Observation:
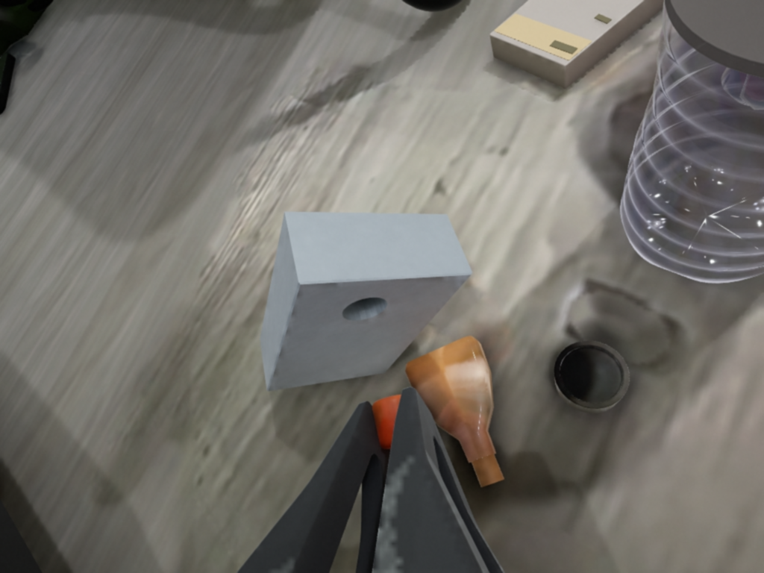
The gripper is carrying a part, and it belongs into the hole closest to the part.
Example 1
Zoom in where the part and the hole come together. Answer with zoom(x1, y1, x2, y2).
zoom(290, 240, 470, 420)
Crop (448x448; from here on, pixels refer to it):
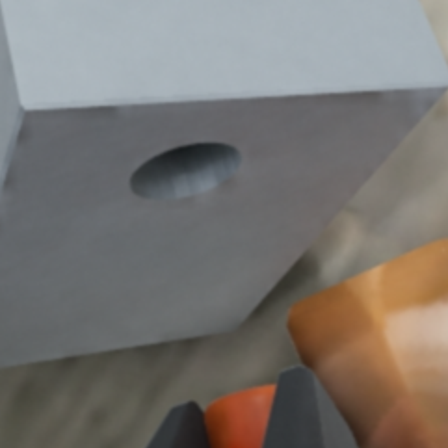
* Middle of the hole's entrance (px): [186, 172]
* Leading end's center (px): [252, 396]
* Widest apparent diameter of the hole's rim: 117 px
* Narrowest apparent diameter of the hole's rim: 50 px
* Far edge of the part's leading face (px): [255, 404]
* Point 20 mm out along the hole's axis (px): [226, 319]
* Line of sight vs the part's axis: 80.0°
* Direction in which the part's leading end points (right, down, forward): [-0.20, -0.88, 0.43]
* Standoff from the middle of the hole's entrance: 27.7 mm
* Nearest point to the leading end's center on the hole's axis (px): [244, 382]
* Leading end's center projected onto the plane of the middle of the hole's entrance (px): [196, 195]
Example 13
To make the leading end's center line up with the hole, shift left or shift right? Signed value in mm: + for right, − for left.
-0.5
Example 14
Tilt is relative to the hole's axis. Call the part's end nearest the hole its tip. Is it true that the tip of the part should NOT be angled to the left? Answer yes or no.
no
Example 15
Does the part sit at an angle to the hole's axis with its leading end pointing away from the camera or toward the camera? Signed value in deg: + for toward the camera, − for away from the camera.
2.7
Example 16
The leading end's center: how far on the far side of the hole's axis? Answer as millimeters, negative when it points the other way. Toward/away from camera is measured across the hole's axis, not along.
7.9
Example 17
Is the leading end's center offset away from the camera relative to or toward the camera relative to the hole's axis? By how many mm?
Away, 7.9 mm
